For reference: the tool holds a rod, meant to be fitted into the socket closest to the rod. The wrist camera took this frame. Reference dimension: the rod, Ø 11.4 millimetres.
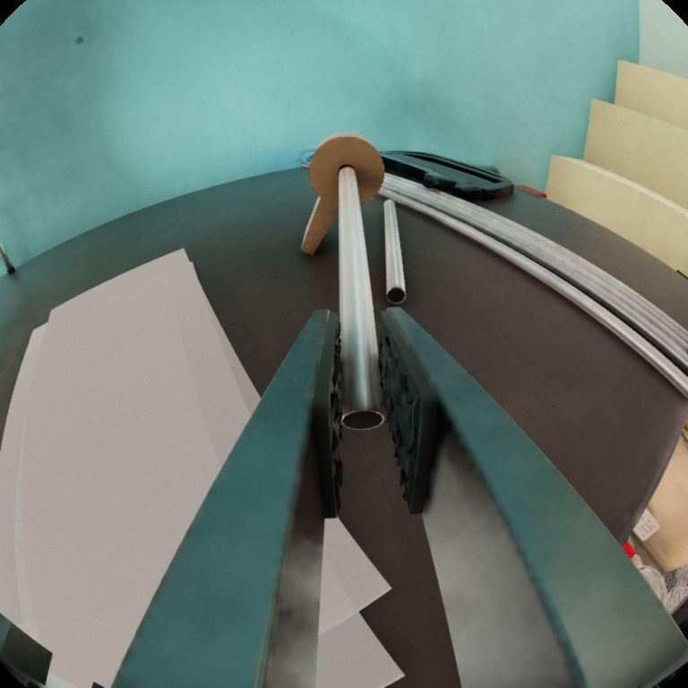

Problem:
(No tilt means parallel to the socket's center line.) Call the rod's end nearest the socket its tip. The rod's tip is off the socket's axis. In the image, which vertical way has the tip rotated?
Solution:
Up

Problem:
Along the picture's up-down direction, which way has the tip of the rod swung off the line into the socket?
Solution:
Upward

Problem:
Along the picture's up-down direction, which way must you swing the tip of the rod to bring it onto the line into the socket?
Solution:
Downward
